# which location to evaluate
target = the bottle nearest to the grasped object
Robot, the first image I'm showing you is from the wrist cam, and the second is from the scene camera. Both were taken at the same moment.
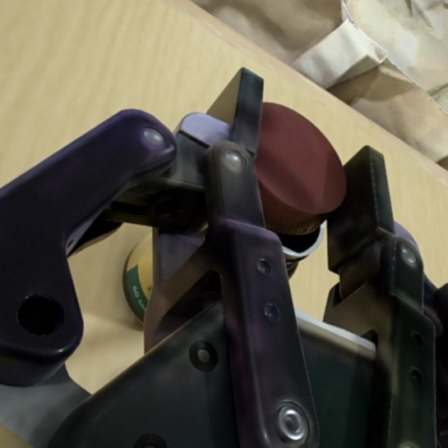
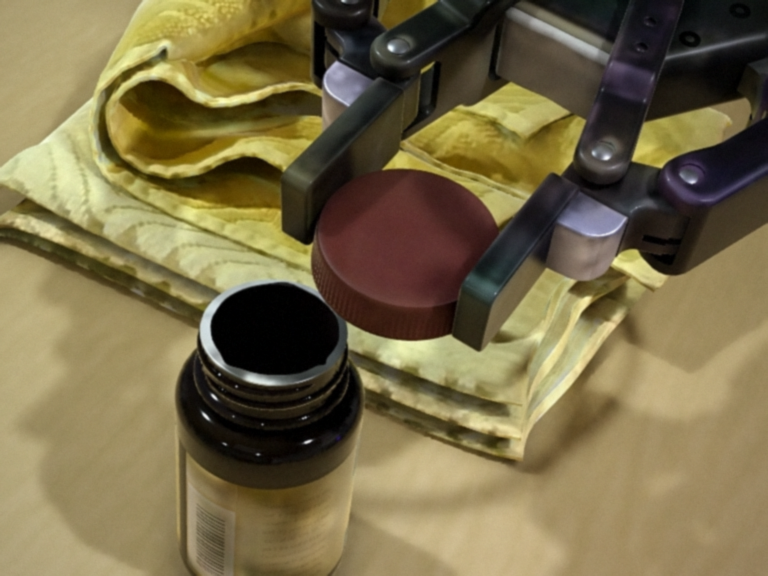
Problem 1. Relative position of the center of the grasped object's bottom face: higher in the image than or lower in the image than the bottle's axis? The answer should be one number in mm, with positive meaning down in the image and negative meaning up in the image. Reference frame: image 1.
-12.6

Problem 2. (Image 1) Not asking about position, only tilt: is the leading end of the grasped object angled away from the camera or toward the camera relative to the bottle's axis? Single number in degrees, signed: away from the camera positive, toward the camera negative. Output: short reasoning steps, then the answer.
Leading end at [274, 174]
10 mm back along its center line: [293, 156]
If it were straight, that would be at [295, 160]
The difference has a component of 1.2 px away from the camera
At about 2.16 px/mm, that's 1.2 / 2.16 = 0.6 mm
Its rear end leans asin(0.6 / 10) = 3° that way, so its leading end points toward the camera
Answer: -3

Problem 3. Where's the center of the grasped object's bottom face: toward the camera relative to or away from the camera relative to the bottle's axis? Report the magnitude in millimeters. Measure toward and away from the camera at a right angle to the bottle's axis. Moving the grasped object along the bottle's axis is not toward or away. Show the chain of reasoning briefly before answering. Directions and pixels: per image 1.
Image 1: leading end at [274, 174], bottle at [289, 209]
Image 2: leading end at [404, 266], bottle at [274, 329]
Let g be the gap along the axis, d the offset away from image 1's camera, and s the offset downward in image 1
s ≈ -12.6 mm
In image 1 it looks 1.5 mm out along the axis: 0.74 g + 0.68 d + 0.03 s = 1.5
In image 2 it looks 27.9 mm across the axis (right is positive): -0.94 d - 0.34 s = 27.9
Solving: g = 25.6 mm, d = -25.1 mm
Answer: 25.1 mm toward

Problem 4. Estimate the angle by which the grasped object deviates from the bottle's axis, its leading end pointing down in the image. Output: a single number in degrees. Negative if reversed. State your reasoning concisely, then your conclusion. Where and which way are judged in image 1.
Leading end at [274, 174]
10 mm back along its center line: [293, 156]
If it were straight, that would be at [295, 160]
The difference has a component of 4.2 px up in the image
At about 3.38 px/mm, that's 4.2 / 3.38 = 1.2 mm
Its rear end leans asin(1.2 / 10) = 7° that way, so its leading end points down in the image
Answer: 7
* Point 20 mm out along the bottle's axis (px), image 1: [326, 187]
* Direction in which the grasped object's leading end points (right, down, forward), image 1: [-0.63, 0.58, 0.51]
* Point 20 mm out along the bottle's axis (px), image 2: [278, 266]
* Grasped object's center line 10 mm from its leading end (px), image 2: [409, 236]
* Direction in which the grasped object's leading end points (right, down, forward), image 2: [-0.09, 0.62, 0.78]
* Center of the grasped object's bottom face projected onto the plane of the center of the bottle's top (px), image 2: [392, 345]
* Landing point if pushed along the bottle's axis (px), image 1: [226, 207]

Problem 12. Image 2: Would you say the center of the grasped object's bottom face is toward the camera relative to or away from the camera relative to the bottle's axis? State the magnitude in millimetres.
1.4 mm toward

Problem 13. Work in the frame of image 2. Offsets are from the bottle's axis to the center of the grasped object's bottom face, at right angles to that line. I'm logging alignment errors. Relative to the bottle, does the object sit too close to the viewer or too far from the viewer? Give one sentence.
It sits too close to the viewer.
